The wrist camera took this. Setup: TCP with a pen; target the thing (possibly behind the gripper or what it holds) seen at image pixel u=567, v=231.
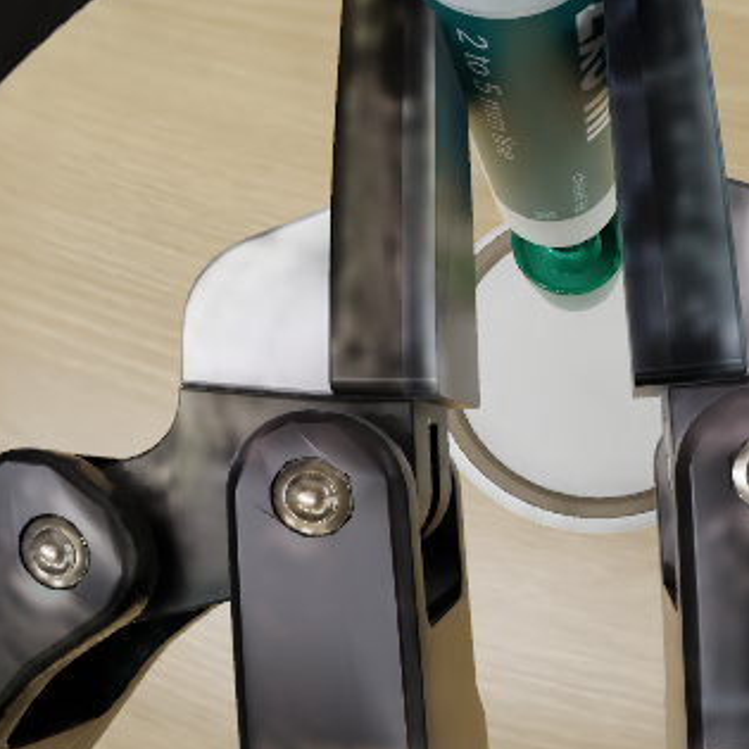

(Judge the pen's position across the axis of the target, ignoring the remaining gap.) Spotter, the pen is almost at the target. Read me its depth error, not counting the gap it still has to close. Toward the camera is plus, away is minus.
-3.2 mm
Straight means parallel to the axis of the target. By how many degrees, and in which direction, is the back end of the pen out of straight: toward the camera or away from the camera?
4°, toward the camera
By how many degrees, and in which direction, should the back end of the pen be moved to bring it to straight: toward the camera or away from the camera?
4°, away from the camera
